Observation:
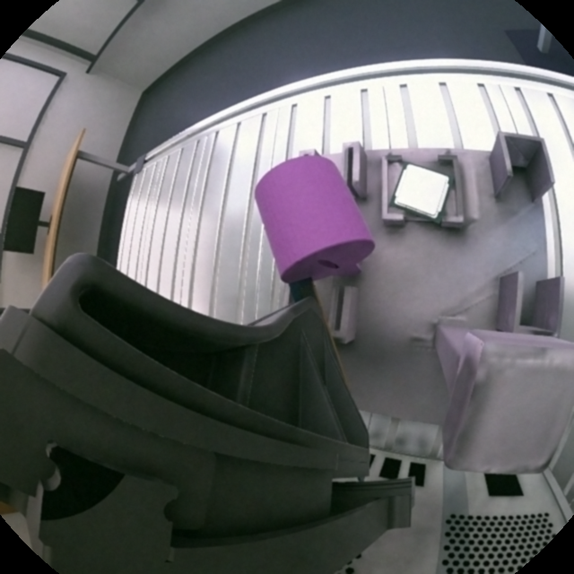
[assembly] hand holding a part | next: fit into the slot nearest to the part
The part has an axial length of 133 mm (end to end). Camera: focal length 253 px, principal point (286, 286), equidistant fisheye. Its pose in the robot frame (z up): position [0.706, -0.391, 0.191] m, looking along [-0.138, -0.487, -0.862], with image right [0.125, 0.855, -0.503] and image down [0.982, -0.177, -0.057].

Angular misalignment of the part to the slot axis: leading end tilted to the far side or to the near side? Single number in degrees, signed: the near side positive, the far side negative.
+13

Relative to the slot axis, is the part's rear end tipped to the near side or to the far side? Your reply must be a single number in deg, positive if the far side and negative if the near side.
+13

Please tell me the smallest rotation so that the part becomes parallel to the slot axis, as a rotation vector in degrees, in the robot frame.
[3, -12, 4]

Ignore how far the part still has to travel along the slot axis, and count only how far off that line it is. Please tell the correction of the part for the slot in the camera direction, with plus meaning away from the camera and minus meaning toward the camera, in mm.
+5 mm

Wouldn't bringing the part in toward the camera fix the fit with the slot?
No

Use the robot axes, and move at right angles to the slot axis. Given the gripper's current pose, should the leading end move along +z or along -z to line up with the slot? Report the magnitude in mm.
-z, 11 mm

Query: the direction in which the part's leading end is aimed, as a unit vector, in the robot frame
[-0.97, -0.13, 0.21]

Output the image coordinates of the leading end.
(300, 279)

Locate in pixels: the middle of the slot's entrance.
(329, 264)

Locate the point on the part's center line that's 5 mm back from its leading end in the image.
(304, 288)

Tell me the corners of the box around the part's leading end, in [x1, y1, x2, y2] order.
[288, 276, 311, 283]

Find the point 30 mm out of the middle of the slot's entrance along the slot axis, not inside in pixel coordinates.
(348, 316)

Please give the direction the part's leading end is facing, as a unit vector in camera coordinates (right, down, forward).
[-0.34, -0.94, 0.02]

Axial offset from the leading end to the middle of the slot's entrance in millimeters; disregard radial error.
4 mm

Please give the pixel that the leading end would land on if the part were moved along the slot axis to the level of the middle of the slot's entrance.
(298, 273)

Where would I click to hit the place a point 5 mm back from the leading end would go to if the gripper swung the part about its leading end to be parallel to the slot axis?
(303, 288)
